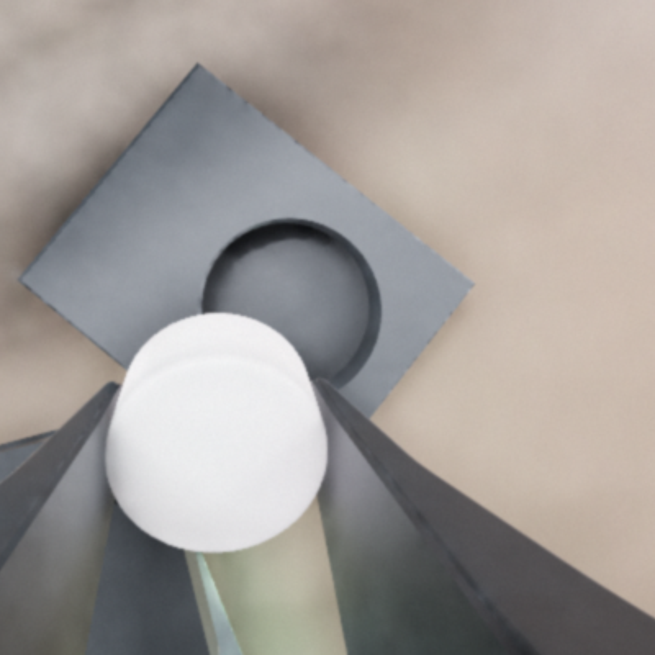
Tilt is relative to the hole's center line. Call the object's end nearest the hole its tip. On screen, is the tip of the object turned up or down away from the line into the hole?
up
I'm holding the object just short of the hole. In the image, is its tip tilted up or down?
Up
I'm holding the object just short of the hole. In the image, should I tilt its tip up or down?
Down
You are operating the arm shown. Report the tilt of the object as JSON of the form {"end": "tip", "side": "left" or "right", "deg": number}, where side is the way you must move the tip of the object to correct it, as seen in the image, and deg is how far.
{"end": "tip", "side": "right", "deg": 3}
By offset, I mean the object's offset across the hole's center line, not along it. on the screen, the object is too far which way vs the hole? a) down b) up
a
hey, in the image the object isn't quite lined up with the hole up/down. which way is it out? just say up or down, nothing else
down
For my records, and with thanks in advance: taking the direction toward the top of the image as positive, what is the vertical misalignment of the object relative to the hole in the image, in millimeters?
-18.2 mm
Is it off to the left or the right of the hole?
left
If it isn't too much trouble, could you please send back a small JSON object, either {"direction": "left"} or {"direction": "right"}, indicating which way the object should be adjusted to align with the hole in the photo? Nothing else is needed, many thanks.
{"direction": "right"}
